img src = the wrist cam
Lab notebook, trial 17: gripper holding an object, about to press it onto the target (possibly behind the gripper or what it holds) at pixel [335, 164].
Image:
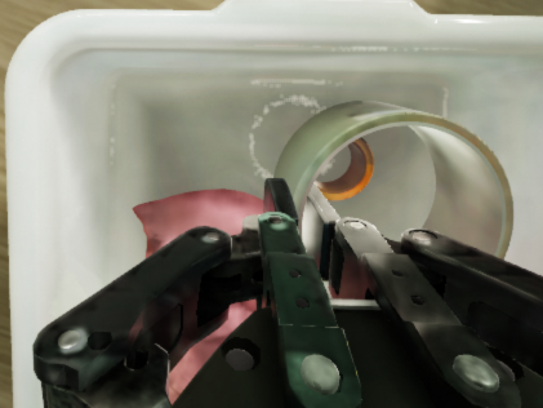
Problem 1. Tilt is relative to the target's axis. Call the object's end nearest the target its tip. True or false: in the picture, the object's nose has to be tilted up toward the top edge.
False
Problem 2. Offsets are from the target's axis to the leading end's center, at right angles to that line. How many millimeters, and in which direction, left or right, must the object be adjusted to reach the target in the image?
3.5 mm, right
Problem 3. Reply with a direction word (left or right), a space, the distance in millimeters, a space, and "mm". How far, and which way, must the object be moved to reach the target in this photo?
right 3.5 mm
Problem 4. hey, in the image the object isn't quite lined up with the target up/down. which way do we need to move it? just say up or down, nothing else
up
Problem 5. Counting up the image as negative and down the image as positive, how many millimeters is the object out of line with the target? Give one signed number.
+2.2 mm
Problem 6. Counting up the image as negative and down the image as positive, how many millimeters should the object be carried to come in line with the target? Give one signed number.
-2.2 mm
